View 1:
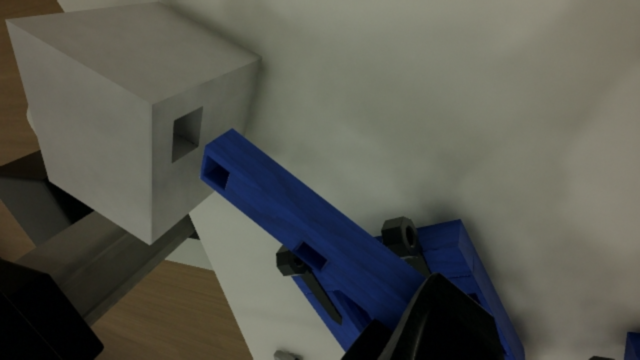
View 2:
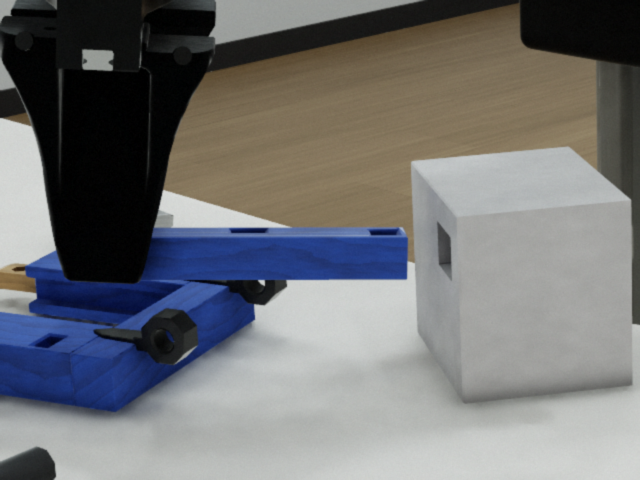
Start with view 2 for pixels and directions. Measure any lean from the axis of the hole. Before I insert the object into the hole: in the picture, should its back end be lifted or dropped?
Dropped
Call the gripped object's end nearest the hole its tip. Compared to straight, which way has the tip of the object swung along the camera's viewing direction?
Toward the camera
